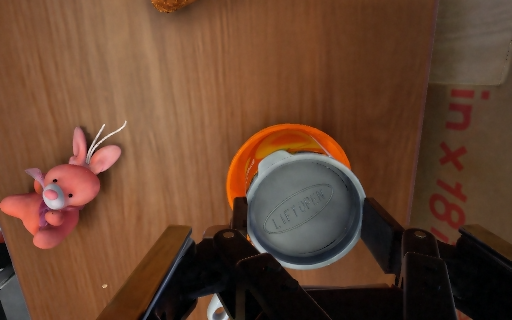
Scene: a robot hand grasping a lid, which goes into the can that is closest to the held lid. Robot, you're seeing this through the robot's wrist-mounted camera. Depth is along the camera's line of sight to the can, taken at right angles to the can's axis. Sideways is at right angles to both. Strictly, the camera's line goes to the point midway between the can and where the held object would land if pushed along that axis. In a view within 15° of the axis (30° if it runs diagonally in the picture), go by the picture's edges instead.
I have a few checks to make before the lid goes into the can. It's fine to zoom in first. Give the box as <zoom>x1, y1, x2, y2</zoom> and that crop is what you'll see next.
<zoom>210, 100, 410, 300</zoom>
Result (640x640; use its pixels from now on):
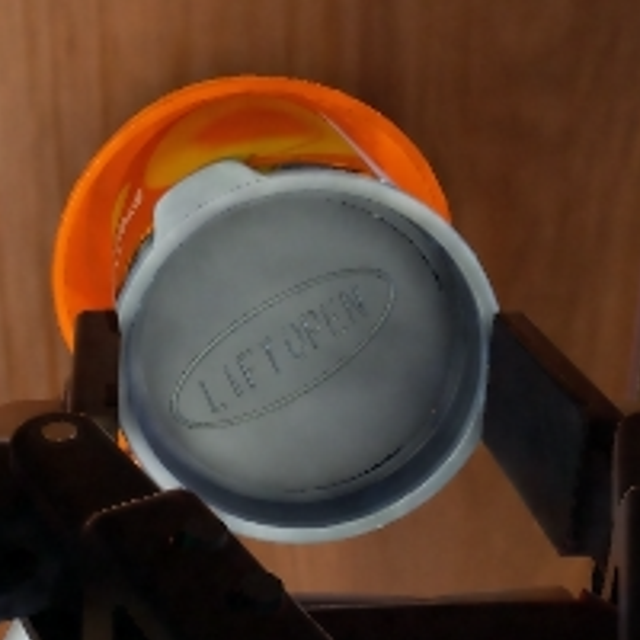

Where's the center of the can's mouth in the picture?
[283, 319]

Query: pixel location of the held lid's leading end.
[295, 346]

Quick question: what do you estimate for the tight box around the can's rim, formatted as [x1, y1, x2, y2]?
[122, 164, 446, 462]

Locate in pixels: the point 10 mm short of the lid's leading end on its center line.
[306, 368]

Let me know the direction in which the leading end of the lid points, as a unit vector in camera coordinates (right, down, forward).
[-0.03, -0.20, 0.98]

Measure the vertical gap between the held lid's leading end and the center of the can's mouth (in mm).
12

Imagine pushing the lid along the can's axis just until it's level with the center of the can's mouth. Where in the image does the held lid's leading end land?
[283, 316]

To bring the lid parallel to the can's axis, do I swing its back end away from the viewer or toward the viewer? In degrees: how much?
6° away

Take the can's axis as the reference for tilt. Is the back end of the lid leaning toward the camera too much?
Yes

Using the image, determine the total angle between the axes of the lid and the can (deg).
6
